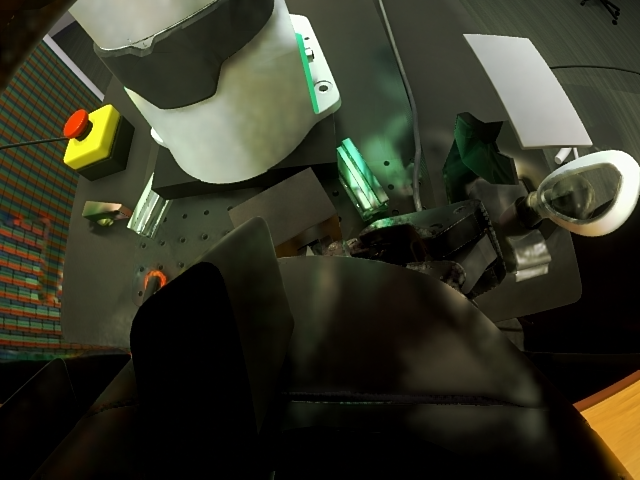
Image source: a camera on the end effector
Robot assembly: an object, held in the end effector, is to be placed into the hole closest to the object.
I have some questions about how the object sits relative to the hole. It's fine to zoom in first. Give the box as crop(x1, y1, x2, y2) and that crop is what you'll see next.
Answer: crop(270, 200, 370, 300)
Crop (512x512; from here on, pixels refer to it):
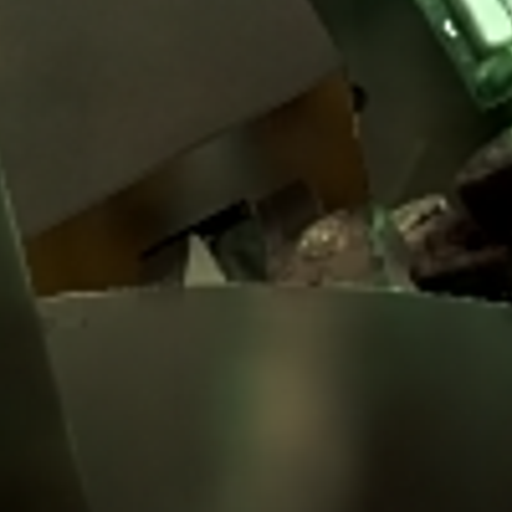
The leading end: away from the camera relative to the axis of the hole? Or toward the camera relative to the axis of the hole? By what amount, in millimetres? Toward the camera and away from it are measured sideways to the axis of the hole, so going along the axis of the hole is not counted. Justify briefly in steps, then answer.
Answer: Leading end at (238, 224), hole at (194, 234)
Gap along the axis ≈ 2.5 mm
Pushed straight in, it lands at (228, 207)
Its miss has a component of 8.3 px toward the camera
Scale that way ≈ 2.67 px/mm
Offset = 8.3 / 2.67 = 3.1 mm
So: Toward, 3.1 mm
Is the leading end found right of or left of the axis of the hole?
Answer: Right
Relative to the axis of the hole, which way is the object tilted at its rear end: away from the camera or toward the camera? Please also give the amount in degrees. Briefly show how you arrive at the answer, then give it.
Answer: If it were straight, the object would be seen about 72° from end-on
It's seen about 77° from end-on
Its rear end leans 77 - 72 = 5° away from the camera, so its leading end points toward the camera
So: Away, 5 deg
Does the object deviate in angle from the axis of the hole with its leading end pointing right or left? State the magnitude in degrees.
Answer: 0 deg
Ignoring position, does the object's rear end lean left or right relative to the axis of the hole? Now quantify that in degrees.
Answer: 0 deg
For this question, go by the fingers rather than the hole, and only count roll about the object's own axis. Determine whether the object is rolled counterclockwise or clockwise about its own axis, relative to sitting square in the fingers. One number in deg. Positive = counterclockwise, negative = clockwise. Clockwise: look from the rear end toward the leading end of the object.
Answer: -7
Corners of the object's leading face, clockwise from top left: (196, 242), (275, 199), (278, 208), (201, 249)
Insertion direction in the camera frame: [-0.45, -0.83, 0.32]
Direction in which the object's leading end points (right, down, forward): [-0.46, -0.85, 0.24]
